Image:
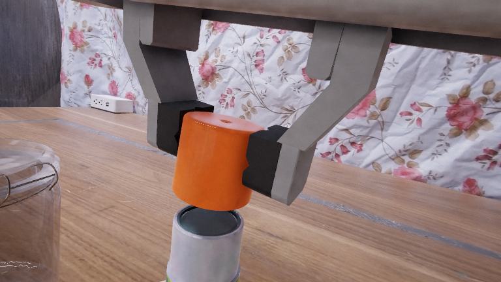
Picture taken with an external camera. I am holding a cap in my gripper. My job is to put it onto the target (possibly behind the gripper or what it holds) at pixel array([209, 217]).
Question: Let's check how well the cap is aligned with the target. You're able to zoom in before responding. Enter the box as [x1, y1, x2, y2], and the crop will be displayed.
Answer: [100, 70, 310, 280]
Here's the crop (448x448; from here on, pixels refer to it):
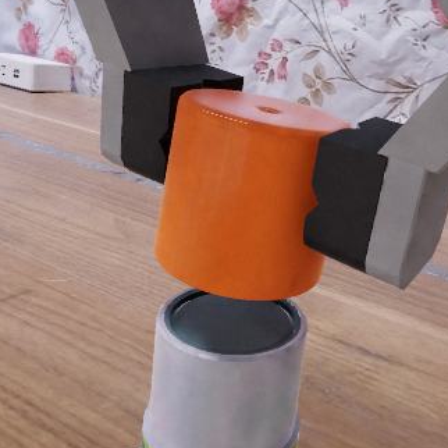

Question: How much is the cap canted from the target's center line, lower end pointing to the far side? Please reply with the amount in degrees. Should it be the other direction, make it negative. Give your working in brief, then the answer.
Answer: If it were straight, the cap would be seen about 66° from end-on
It's seen about 65° from end-on
Its tail end leans 66 - 65 = 1° to the near side, so its lower end points to the far side
So: +1
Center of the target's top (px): (234, 315)
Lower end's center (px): (240, 256)
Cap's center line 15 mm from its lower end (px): (257, 167)
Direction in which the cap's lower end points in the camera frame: [-0.22, 0.95, 0.22]
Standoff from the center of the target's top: 10.4 mm
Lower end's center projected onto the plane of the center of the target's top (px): (233, 315)
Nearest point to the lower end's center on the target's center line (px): (240, 256)
